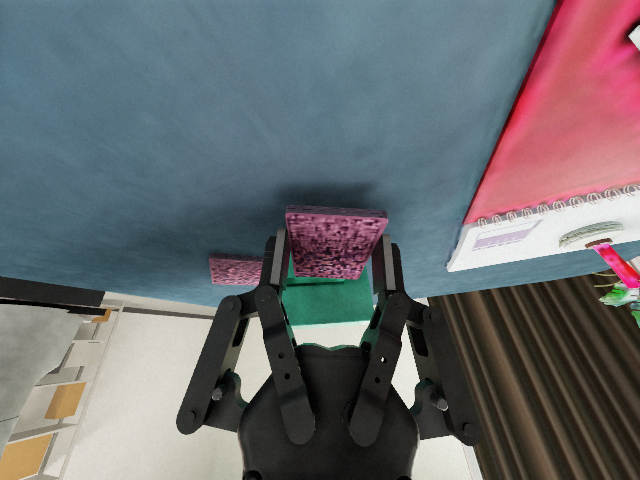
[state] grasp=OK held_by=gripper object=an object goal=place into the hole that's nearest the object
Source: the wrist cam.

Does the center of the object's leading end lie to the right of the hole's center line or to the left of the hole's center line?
right
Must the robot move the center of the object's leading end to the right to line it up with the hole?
no
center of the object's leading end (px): [326, 275]
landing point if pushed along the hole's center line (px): [324, 279]
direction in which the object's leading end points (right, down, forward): [-0.04, 0.55, 0.84]
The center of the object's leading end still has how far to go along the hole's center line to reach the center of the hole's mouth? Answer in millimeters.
Hard to tell from this far: about 7 to 28 mm. A closer look would settle it.
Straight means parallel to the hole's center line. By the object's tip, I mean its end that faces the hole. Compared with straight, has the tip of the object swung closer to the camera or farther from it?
closer
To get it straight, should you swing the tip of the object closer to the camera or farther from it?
farther
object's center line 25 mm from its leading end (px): [328, 262]
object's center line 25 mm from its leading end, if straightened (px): [329, 265]
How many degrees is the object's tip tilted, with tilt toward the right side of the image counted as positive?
4°
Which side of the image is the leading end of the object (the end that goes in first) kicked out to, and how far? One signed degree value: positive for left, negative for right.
-4°
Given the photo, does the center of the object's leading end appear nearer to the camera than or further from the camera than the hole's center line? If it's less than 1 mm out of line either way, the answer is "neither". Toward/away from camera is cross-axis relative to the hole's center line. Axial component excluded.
further
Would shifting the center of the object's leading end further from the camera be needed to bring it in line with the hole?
no
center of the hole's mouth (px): [317, 280]
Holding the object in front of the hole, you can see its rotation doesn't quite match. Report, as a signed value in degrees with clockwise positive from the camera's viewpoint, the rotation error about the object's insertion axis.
+7 degrees
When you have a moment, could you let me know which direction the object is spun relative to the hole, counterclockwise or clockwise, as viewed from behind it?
Clockwise
